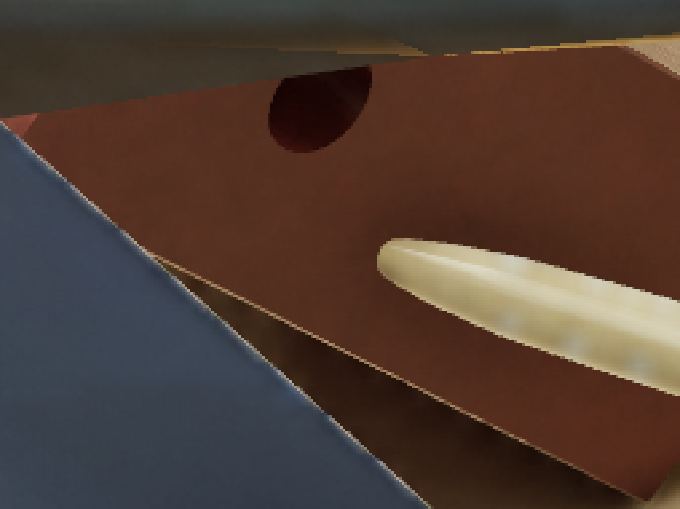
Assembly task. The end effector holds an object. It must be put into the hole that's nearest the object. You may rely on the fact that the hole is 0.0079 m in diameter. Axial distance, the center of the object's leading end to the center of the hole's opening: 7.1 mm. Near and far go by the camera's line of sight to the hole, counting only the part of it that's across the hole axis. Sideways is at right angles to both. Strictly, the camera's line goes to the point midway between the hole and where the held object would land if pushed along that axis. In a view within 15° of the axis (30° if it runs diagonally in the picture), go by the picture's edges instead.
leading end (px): (389, 257)
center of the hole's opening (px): (320, 98)
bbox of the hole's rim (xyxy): [268, 44, 372, 152]
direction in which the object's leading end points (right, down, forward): [-0.52, -0.14, 0.84]
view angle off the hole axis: 48°
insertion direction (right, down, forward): [-0.57, -0.48, 0.66]
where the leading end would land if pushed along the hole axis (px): (327, 202)
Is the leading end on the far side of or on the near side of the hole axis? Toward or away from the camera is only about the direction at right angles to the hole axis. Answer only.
far side
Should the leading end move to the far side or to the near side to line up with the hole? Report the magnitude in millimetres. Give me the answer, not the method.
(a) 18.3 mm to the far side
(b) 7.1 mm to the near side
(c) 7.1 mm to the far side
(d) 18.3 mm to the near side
b
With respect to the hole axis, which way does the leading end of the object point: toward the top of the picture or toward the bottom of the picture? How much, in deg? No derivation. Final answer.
13° down
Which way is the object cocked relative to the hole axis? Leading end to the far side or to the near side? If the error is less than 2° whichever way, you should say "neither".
far side
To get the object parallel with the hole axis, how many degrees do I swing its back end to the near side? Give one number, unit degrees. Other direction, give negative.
-19
